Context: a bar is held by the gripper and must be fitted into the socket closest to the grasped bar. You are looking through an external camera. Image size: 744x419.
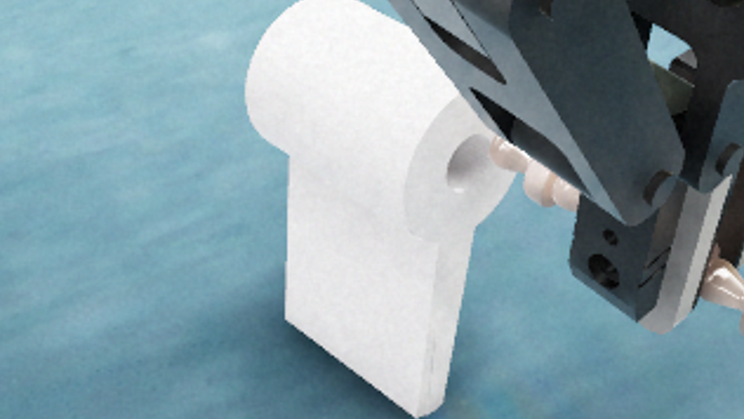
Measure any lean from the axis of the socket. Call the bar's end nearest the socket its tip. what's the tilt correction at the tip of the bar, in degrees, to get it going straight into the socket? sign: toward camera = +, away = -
-2°

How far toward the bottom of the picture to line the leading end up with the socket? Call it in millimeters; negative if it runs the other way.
6

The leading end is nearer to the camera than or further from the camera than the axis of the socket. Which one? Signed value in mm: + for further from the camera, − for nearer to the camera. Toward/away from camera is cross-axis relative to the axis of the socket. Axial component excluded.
3

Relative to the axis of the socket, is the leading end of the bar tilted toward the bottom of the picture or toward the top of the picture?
Up

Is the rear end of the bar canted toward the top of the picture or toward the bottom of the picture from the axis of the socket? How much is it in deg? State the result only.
Down, 2 deg
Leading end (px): (497, 142)
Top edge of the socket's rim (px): (485, 135)
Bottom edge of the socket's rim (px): (452, 191)
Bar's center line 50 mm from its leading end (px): (711, 278)
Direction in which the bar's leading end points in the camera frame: [-0.76, -0.50, 0.43]
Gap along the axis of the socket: 1 mm
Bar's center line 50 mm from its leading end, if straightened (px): (714, 265)
